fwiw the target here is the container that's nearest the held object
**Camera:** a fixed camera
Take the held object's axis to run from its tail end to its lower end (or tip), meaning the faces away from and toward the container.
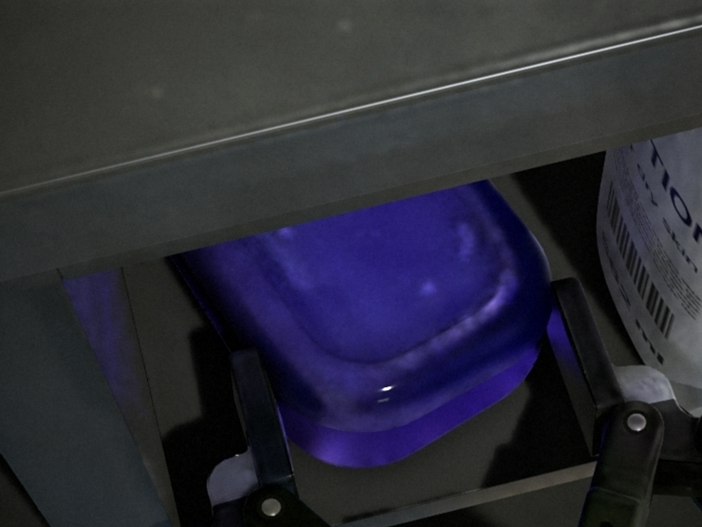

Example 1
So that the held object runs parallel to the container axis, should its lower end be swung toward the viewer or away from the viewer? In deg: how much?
Away, 14°
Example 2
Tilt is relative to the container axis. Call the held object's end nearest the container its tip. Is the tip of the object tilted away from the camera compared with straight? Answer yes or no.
no
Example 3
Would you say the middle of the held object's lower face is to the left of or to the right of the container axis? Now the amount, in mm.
Right, 0.8 mm
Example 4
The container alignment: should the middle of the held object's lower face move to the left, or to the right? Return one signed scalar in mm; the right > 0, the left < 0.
-0.8
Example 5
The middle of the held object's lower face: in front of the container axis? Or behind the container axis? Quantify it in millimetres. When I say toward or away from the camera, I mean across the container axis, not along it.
In front, 0.3 mm
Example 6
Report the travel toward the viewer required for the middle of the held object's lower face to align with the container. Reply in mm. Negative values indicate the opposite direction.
-0.3
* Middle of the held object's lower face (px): (337, 222)
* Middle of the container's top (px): (336, 240)
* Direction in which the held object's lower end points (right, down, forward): [0.01, 0.51, 0.86]
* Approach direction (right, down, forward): [0.02, 0.29, 0.96]
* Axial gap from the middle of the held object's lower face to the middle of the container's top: 15.1 mm
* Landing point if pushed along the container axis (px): (339, 241)
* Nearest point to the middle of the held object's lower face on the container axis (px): (334, 220)
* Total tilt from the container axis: 14°
